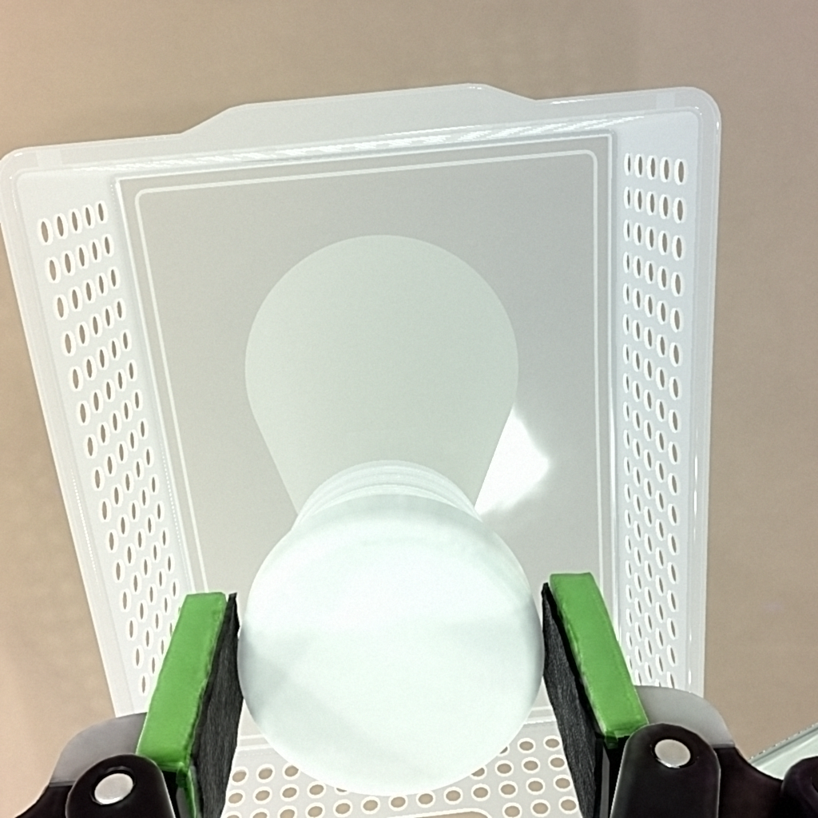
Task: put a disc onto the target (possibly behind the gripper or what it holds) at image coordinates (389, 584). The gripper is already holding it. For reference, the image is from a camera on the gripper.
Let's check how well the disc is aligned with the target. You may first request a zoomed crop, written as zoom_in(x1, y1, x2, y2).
zoom_in(130, 330, 590, 790)
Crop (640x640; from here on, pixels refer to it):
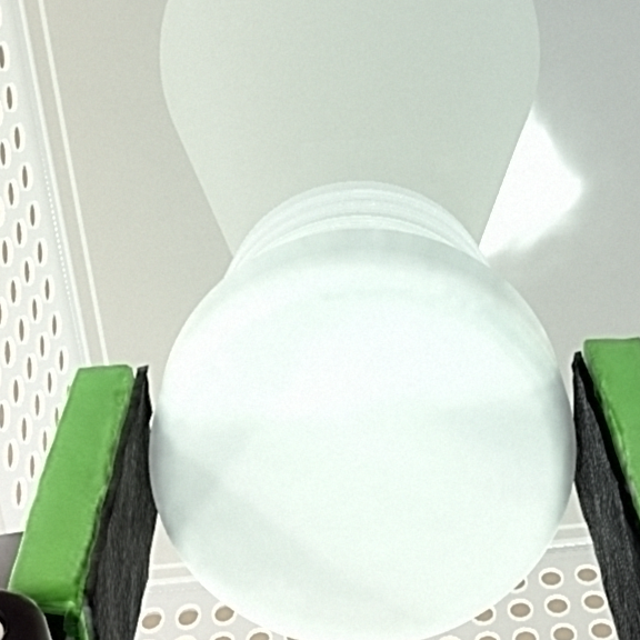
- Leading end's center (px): (362, 413)
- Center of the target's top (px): (360, 354)
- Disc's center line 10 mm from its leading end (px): (363, 453)
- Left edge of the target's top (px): (210, 359)
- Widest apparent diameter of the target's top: 295 px
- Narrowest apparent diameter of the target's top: 259 px
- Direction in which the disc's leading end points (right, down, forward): [-0.04, -0.26, 0.96]
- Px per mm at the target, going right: 6.5
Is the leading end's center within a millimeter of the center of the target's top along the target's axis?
No
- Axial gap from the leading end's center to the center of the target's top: 26.6 mm
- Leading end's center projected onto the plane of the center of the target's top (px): (359, 315)
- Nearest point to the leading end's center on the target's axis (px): (363, 456)
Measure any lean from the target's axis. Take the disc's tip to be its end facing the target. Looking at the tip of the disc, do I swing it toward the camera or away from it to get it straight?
Toward
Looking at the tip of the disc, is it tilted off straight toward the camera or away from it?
Away
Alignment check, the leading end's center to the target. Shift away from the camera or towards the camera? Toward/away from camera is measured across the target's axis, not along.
Away
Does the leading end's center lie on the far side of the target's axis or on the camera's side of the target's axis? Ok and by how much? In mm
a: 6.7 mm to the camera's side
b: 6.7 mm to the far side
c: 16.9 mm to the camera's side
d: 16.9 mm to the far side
a
